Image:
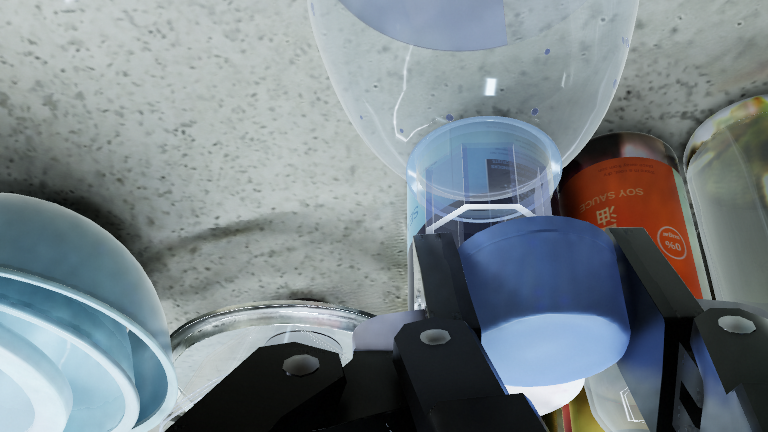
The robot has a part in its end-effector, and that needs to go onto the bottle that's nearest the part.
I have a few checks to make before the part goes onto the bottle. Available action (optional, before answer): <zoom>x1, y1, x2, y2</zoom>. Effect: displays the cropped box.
<zoom>368, 32, 768, 432</zoom>
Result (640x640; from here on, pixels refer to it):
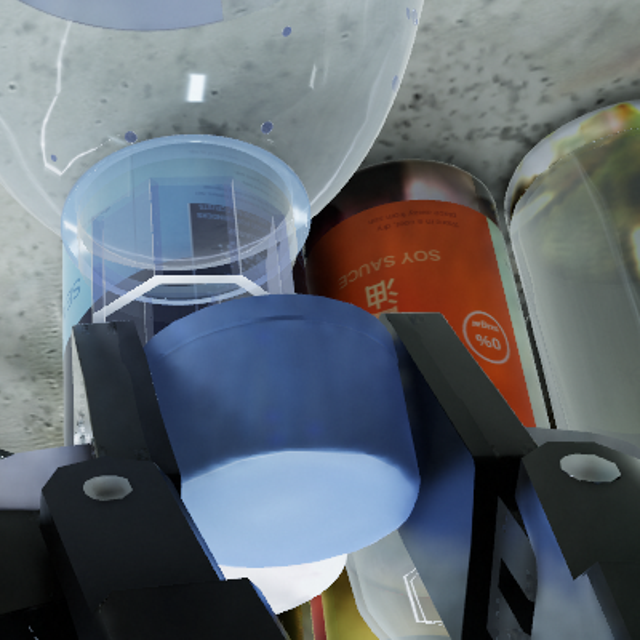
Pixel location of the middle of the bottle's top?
(192,338)
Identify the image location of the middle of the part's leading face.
(261,368)
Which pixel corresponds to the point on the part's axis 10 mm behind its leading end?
(273,444)
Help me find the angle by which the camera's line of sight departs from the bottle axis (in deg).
53°
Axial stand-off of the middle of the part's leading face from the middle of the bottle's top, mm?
3.6 mm
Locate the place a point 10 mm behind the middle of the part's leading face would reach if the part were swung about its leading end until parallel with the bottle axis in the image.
(269,441)
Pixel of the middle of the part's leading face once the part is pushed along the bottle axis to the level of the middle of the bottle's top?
(259,342)
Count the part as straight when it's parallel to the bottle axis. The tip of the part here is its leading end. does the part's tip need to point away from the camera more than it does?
yes
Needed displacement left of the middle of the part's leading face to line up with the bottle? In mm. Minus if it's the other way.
7.6
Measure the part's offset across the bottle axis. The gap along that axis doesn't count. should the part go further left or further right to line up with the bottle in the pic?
further left
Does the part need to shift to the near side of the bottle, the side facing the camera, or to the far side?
near
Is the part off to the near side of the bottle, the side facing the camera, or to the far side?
far
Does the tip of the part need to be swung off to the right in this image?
Yes.
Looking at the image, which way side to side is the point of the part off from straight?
Left
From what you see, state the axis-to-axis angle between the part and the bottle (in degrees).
5°
